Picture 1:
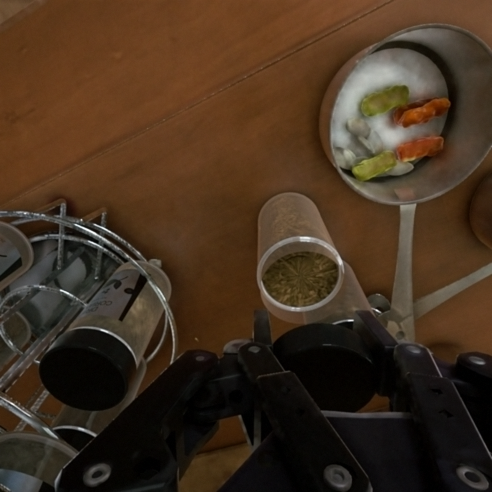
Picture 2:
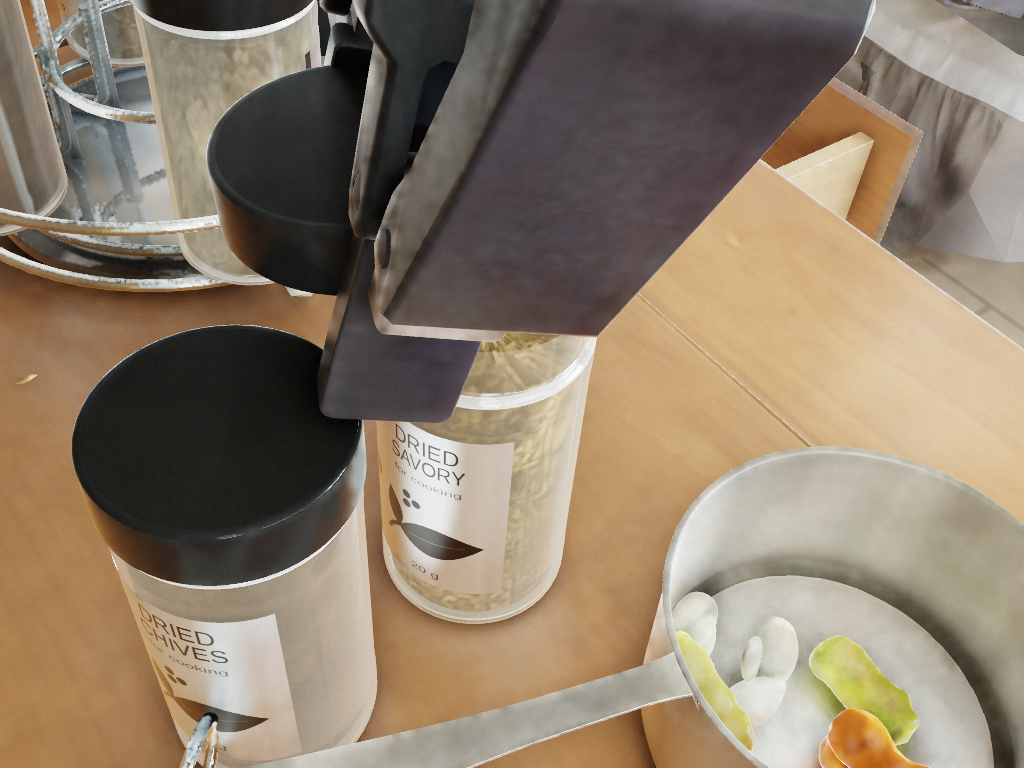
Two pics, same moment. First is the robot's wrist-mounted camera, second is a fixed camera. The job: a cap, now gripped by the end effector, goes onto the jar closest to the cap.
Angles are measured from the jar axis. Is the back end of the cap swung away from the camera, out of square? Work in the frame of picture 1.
Yes
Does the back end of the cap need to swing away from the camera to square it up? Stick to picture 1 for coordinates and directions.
No
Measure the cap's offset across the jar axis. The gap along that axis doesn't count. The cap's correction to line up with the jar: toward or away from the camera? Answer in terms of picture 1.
Toward
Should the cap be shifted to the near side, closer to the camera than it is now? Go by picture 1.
Yes
